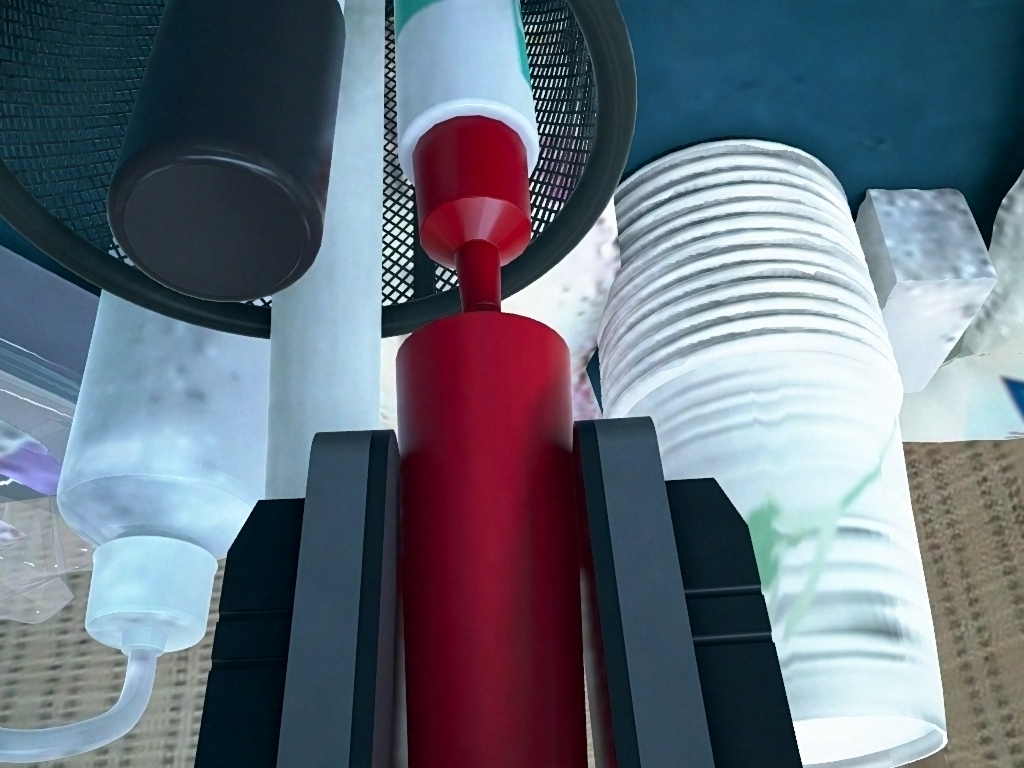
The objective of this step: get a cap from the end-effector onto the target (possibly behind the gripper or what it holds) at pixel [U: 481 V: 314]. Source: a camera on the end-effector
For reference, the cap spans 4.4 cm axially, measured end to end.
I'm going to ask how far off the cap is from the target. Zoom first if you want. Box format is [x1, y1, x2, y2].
[270, 200, 680, 610]
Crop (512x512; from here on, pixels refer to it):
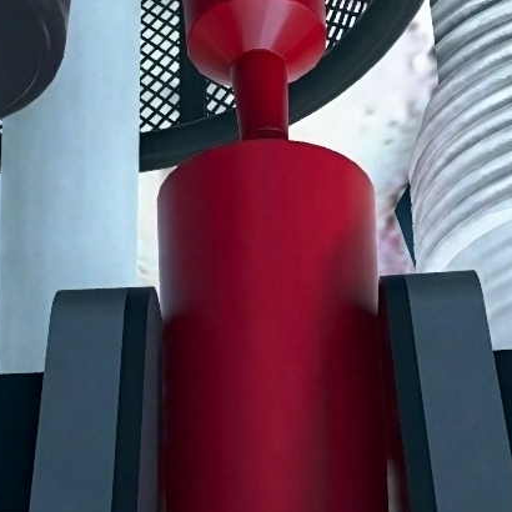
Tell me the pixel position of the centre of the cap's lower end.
(266,200)
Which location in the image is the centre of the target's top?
(264,143)
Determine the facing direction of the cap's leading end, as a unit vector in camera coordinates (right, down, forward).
[-0.04, -0.85, 0.52]
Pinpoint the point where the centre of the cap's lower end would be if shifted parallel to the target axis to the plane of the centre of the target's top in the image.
(264,144)
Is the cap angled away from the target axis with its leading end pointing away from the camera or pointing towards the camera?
Towards
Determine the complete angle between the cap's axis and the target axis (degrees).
2.5
